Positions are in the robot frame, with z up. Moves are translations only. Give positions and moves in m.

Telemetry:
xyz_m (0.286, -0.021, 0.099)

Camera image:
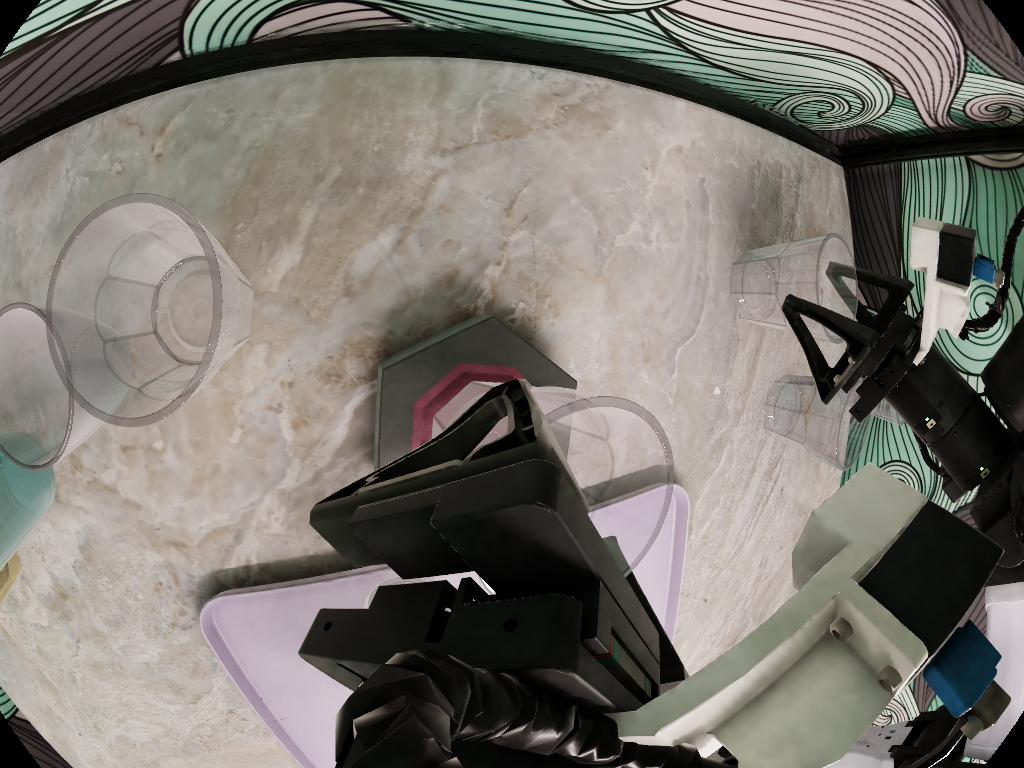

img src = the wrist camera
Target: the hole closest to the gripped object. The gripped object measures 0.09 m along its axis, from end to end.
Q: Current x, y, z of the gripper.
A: (0.286, -0.021, 0.099)
